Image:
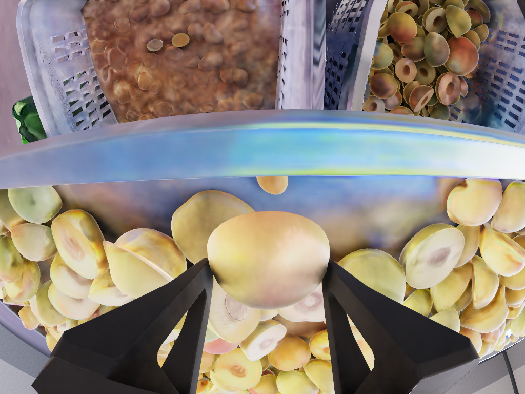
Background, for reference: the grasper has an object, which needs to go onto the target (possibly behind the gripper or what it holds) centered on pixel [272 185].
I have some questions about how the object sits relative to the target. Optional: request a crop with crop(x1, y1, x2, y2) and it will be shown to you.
crop(180, 130, 410, 360)
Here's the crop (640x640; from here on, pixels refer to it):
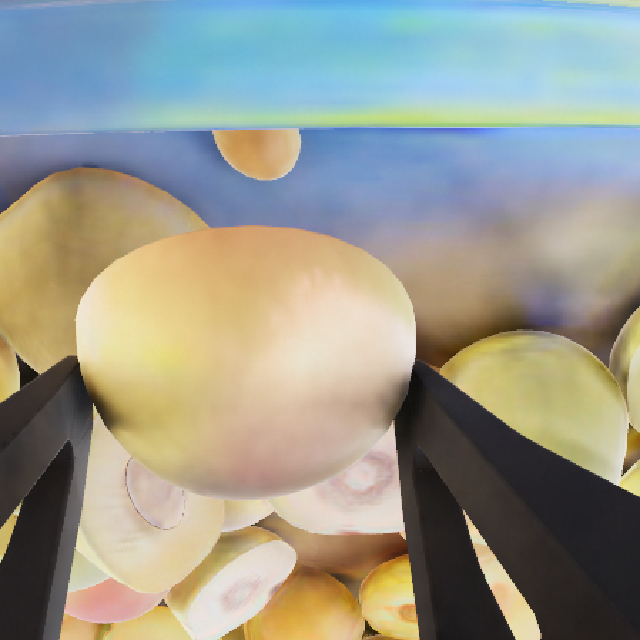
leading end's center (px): (247, 341)
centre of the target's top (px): (256, 155)
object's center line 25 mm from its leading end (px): (247, 481)
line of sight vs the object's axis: 56°
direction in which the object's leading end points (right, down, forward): [0.02, -0.68, 0.73]
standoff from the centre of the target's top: 0.046 m
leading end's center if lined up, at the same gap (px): (259, 325)
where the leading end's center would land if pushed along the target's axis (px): (247, 170)
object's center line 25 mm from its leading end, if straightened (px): (247, 475)

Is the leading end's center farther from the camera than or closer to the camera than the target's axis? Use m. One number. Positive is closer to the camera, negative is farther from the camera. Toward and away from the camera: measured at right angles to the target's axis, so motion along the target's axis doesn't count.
-0.004

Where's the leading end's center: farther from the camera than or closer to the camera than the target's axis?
farther

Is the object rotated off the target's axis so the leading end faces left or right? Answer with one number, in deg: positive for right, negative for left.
0

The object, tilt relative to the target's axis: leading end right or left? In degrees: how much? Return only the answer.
0°

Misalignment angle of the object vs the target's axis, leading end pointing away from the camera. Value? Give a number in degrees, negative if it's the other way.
-5

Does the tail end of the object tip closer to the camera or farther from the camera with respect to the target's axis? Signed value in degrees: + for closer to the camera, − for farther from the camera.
-5
